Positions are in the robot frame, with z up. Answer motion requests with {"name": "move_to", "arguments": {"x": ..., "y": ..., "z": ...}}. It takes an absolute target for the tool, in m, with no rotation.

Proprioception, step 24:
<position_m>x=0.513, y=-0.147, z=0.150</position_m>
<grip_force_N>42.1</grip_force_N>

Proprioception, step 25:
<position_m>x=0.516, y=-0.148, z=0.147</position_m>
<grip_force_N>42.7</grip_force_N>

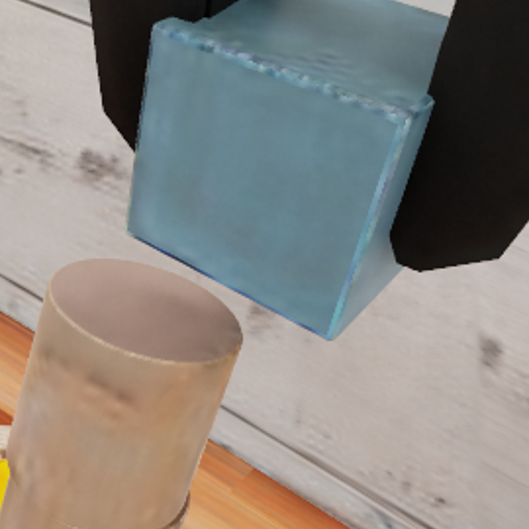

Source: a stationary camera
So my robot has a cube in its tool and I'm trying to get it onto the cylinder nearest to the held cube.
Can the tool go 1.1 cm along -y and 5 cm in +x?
{"name": "move_to", "arguments": {"x": 0.566, "y": -0.159, "z": 0.147}}
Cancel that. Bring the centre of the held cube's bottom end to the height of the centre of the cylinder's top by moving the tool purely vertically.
{"name": "move_to", "arguments": {"x": 0.516, "y": -0.148, "z": 0.129}}
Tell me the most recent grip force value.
42.7 N
